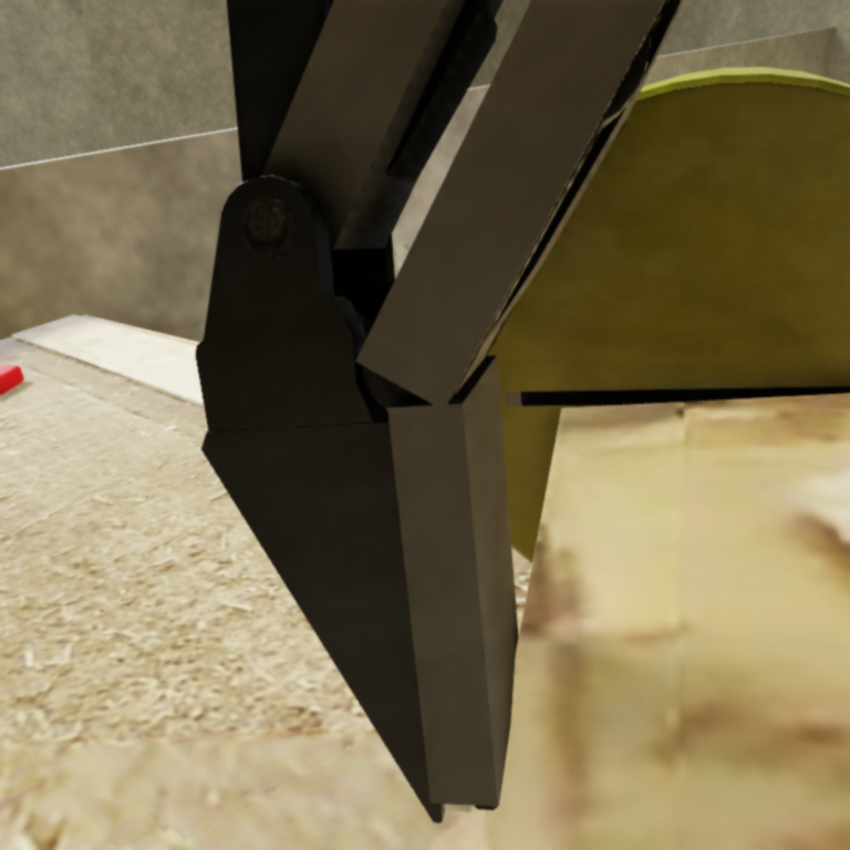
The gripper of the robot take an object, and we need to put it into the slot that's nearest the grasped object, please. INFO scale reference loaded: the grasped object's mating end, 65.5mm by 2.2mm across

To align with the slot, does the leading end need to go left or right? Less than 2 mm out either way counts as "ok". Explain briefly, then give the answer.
Leading end at (747, 402), slot at (701, 396)
Gap along the axis ≈ 7.9 mm
Pushed straight in, it lands at (746, 384)
Its miss has a component of 44.6 px right
Scale that way ≈ 6.07 px/mm
Offset = 44.6 / 6.07 = 7.3 mm
=> Left
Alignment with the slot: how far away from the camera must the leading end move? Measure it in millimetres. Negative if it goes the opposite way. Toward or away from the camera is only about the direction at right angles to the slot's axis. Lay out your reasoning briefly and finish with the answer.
Leading end at (747, 402), slot at (701, 396)
Gap along the axis ≈ 7.9 mm
Pushed straight in, it lands at (746, 384)
Its miss has a component of 11.9 px toward the camera
Scale that way ≈ 5.23 px/mm
Offset = 11.9 / 5.23 = 2.3 mm
=> 2.3
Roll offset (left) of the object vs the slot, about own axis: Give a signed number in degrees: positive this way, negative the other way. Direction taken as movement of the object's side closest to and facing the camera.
-2
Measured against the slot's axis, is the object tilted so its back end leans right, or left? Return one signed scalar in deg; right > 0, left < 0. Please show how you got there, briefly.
Leading end at (747, 402)
50 mm back along its center line: (831, 626)
If it were straight, that would be at (755, 582)
The difference has a component of 80.2 px right
At about 9.99 px/mm, that's 80.2 / 9.99 = 8.0 mm
Its back end leans asin(8.0 / 50) = 9° that way, so its leading end points left
=> 9
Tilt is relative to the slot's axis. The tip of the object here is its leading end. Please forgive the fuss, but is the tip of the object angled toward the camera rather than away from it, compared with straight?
Yes
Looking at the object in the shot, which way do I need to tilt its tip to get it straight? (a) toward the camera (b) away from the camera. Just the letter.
b
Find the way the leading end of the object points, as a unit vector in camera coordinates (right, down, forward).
[0.16, -0.52, 0.84]
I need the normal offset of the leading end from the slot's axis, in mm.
7.7 mm
